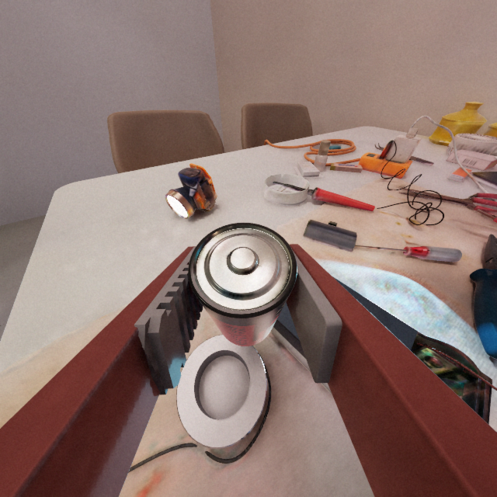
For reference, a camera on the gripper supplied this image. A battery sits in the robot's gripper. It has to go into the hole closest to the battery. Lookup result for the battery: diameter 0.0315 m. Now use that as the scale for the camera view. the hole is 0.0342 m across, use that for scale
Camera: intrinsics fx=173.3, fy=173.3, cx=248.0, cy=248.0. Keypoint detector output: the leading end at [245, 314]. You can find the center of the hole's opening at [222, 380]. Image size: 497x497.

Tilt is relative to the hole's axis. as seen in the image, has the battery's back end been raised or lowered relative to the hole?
it's been lowered.
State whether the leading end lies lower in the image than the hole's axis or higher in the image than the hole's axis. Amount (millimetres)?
higher, 24.6 mm
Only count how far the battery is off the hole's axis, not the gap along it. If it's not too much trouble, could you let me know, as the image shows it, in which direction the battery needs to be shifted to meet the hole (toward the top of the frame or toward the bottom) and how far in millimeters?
Toward the bottom of the frame, 24.6 mm
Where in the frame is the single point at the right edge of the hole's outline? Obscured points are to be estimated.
[249, 380]
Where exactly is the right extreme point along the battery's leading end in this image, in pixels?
[274, 314]
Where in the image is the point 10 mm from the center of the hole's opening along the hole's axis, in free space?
[220, 378]
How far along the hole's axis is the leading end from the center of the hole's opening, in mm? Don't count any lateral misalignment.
Can't tell exactly when looking along the axis: probably 31 to 46 mm. A side view would help.
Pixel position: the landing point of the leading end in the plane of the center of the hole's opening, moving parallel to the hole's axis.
[246, 338]
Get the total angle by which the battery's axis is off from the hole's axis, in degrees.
10°
